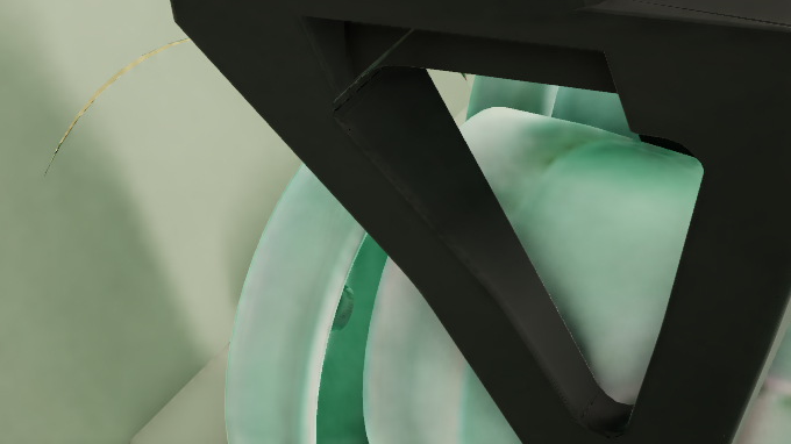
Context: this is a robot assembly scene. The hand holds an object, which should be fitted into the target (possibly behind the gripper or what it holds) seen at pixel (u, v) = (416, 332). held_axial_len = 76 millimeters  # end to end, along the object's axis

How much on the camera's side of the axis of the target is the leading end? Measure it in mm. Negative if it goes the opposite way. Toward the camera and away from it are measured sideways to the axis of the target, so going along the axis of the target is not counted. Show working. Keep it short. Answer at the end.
Leading end at (456, 292), target at (416, 332)
Gap along the axis ≈ 2.6 mm
Pushed straight in, it lands at (437, 286)
Its miss has a component of 7.1 px away from the camera
Scale that way ≈ 3.14 px/mm
Offset = 7.1 / 3.14 = 2.3 mm
Answer: -2.3

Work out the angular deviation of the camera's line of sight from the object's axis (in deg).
69°

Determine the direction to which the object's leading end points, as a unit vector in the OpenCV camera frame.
[-0.83, -0.24, 0.50]

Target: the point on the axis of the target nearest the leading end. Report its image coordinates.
(435, 338)

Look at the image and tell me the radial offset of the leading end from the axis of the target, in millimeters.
6.5 mm
